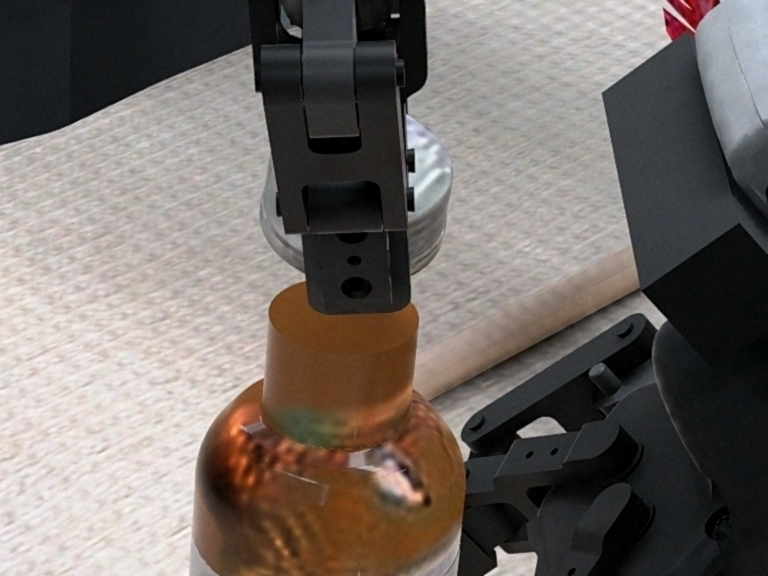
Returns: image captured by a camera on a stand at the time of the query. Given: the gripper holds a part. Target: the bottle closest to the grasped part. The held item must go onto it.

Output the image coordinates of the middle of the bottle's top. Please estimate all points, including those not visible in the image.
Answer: [343, 315]
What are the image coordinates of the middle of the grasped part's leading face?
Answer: [351, 222]
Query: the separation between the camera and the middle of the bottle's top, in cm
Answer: 64.4 cm
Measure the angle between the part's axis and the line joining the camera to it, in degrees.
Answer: 47.0
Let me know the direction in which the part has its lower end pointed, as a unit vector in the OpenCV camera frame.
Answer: [-0.12, 0.71, 0.70]
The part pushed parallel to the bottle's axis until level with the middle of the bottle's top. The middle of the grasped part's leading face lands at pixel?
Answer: [345, 324]
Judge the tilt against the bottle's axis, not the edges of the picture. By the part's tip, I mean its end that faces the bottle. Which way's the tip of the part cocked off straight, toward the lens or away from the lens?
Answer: Away
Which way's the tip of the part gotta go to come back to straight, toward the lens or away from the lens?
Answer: Toward
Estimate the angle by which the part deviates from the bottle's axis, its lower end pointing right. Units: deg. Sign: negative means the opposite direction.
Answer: -3.7
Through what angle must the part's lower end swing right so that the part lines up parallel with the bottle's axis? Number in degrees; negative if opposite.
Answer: 3.7
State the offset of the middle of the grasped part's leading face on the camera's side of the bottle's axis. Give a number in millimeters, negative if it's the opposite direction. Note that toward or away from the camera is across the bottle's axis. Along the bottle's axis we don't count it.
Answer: 4.0
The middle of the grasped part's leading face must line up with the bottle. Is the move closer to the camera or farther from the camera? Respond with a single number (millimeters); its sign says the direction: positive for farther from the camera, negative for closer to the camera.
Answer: 4.0
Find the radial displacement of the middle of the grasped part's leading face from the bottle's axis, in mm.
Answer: 4.1
